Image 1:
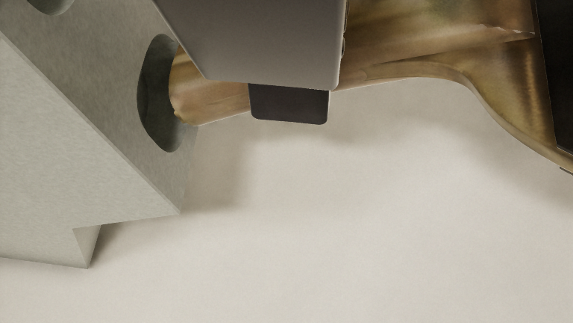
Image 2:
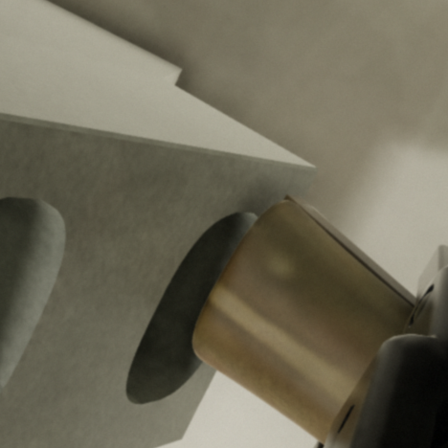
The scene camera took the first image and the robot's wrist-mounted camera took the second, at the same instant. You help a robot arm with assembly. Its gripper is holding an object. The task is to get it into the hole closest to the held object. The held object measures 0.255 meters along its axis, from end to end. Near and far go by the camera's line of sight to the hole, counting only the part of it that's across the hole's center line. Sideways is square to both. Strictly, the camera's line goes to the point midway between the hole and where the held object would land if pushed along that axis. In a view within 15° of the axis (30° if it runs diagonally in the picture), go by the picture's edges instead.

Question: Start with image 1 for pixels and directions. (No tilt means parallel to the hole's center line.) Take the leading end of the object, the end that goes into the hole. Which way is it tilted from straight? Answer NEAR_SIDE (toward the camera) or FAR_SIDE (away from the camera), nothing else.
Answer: FAR_SIDE

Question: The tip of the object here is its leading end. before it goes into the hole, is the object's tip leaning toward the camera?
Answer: no

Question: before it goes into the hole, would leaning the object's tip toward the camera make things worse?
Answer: no

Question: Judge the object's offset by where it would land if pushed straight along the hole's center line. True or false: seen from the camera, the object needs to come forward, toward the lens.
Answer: True

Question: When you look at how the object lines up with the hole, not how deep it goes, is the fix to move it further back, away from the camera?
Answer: No

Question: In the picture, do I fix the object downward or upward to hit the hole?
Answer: Fix it downward in the picture.
